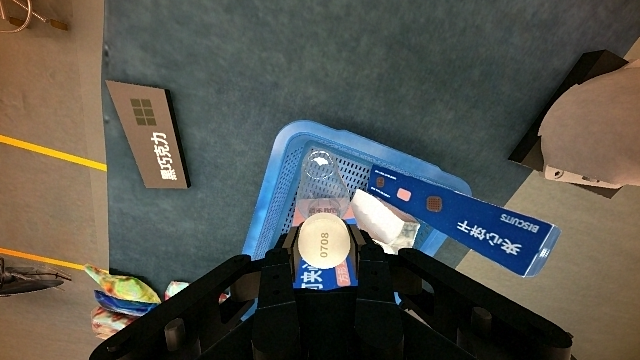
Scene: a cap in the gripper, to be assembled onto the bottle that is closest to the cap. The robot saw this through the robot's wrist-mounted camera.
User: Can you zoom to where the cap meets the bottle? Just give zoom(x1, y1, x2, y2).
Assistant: zoom(290, 160, 410, 280)
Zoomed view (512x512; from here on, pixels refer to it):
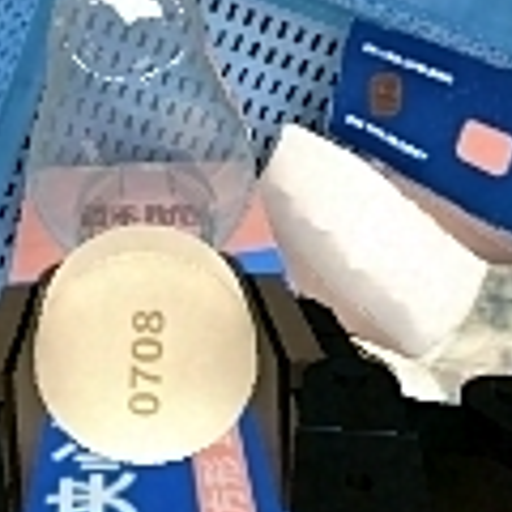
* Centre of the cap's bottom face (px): (144, 318)
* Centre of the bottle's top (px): (149, 249)
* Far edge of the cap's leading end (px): (151, 412)
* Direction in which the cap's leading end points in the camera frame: [0.00, -0.16, 0.99]
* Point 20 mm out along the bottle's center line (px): (154, 305)
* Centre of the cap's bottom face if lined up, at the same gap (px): (159, 362)

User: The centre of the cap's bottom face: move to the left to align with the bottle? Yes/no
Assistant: No

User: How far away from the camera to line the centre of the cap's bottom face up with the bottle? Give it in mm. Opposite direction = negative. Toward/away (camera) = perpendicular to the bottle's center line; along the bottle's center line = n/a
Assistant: 10

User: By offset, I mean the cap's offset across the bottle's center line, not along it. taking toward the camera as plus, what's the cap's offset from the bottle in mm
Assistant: +10 mm

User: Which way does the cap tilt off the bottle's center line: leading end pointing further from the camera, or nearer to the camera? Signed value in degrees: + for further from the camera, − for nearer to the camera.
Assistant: 12.6

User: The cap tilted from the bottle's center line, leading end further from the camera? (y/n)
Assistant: Yes
